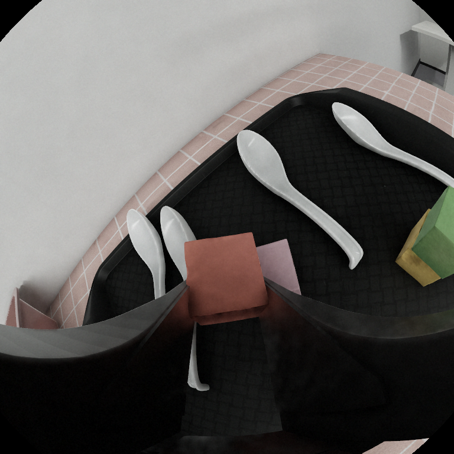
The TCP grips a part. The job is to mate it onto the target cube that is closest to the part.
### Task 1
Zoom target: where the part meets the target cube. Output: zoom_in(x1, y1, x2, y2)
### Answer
zoom_in(90, 150, 320, 380)
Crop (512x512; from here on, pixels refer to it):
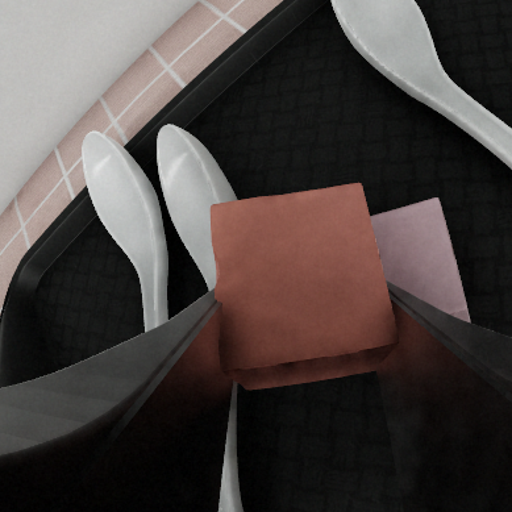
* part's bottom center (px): [302, 313]
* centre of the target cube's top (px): [391, 267]
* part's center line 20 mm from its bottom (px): [299, 288]
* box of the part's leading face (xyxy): [232, 241, 380, 391]
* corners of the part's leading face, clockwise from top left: [232, 259], [352, 241], [380, 370], [246, 391]
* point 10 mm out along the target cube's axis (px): [383, 256]
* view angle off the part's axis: 16.2°
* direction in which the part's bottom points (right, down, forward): [0.03, 0.56, 0.83]
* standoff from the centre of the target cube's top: 9 mm
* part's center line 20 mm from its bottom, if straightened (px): [268, 298]
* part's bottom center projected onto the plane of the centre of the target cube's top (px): [314, 319]
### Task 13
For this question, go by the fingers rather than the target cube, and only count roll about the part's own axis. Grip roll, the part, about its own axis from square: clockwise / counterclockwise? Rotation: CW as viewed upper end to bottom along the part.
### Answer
counterclockwise
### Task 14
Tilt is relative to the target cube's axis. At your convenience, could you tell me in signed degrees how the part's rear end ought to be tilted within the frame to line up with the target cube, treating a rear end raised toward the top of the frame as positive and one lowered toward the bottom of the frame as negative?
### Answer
-5.5°
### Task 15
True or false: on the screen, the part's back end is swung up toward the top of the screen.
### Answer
True
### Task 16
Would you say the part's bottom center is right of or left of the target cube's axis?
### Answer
left
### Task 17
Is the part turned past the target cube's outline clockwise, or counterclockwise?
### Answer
counterclockwise
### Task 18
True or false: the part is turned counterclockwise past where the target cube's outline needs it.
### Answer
True
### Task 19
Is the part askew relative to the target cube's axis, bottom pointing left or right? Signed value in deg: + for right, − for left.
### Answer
-19.9
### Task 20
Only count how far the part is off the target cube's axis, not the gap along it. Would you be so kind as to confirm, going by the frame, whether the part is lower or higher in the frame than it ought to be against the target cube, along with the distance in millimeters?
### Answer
Lower, 12 mm
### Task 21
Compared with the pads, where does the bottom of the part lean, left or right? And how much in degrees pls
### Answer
3.3° right
